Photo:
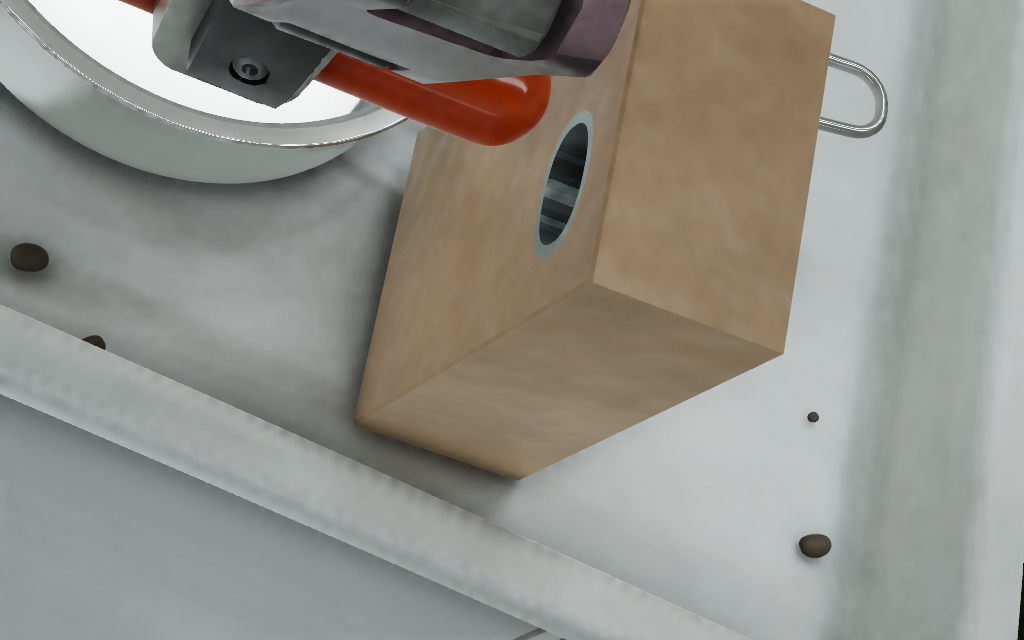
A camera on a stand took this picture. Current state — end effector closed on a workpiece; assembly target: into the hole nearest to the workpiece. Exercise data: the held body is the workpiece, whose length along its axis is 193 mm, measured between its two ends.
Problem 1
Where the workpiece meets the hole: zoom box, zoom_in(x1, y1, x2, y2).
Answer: zoom_in(350, 0, 740, 390)
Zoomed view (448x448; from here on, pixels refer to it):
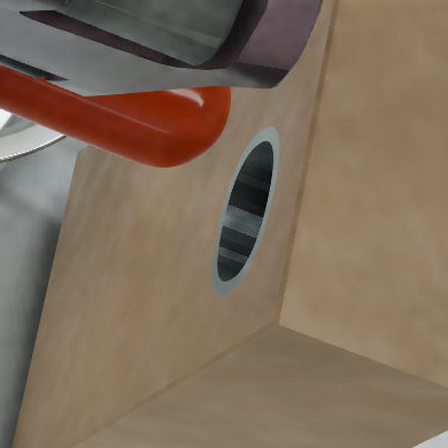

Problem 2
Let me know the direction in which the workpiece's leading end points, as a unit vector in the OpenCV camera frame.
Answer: [0.89, 0.31, 0.34]

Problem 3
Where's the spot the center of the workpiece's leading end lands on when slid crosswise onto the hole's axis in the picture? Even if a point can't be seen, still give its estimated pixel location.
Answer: (181, 186)

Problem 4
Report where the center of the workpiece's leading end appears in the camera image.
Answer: (224, 119)

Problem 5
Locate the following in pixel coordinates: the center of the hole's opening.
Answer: (245, 211)

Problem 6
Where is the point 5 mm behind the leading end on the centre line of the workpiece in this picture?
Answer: (188, 105)

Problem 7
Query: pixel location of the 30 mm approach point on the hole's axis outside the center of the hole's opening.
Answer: (30, 128)

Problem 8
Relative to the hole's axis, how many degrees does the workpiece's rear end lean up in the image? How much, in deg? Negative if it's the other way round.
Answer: 0

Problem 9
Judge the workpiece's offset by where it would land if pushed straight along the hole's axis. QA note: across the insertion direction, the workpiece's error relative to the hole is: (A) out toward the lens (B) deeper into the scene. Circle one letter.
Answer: A

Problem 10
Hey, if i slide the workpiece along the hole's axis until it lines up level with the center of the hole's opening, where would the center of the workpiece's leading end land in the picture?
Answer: (288, 144)

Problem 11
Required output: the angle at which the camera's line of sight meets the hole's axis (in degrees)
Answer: 70

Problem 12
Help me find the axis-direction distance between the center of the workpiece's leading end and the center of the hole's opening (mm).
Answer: 9.1
